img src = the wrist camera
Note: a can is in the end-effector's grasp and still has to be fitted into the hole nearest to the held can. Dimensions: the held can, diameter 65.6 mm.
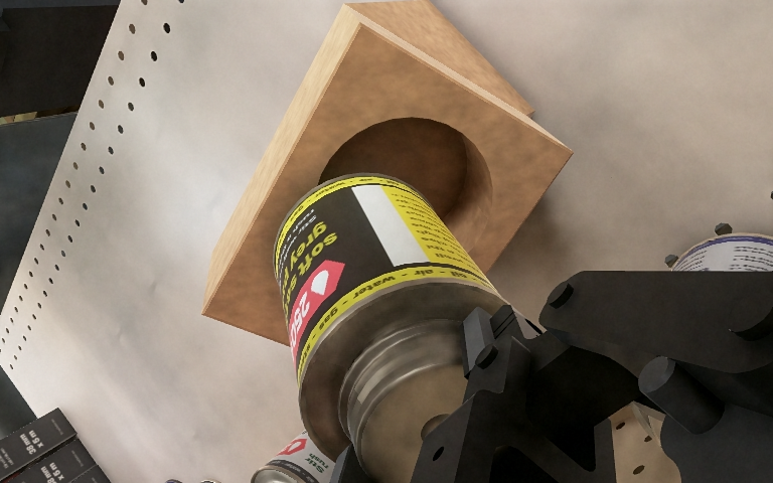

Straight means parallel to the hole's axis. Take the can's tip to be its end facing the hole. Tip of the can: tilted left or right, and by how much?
Left by 5°
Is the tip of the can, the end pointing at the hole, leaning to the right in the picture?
No
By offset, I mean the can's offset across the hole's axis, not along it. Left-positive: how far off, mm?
22.5 mm
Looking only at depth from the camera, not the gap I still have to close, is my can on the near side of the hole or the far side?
It's on the far side.
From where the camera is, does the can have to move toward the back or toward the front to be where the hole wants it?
front
